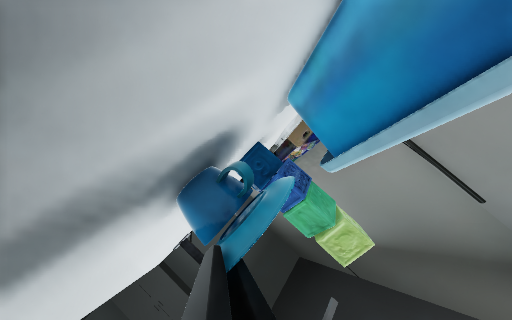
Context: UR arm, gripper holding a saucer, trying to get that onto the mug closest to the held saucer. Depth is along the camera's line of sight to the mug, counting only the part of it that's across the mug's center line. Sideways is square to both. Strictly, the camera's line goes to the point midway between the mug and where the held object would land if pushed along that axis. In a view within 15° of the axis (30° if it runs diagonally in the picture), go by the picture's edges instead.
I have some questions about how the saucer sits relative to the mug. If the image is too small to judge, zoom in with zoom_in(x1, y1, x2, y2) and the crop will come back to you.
zoom_in(170, 120, 310, 260)
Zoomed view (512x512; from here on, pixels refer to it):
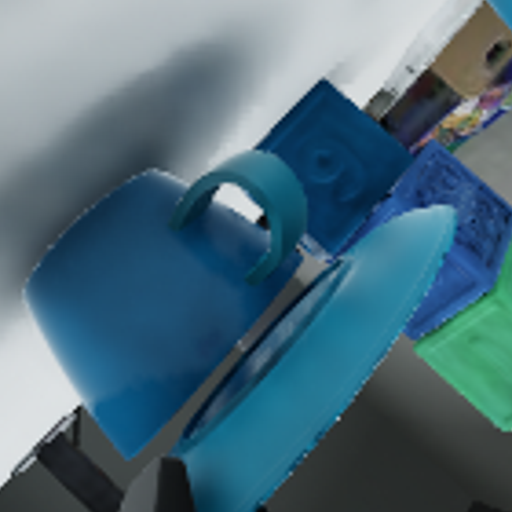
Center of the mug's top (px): [221, 351]
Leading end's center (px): [265, 342]
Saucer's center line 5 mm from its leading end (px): [281, 358]
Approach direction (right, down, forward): [-0.74, -0.67, 0.07]
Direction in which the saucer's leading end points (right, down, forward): [-0.73, -0.68, 0.08]
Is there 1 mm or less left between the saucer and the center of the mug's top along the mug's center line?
No
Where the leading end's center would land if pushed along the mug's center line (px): [247, 326]
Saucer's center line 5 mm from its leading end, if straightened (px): [282, 358]
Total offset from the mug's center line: 15.2 mm
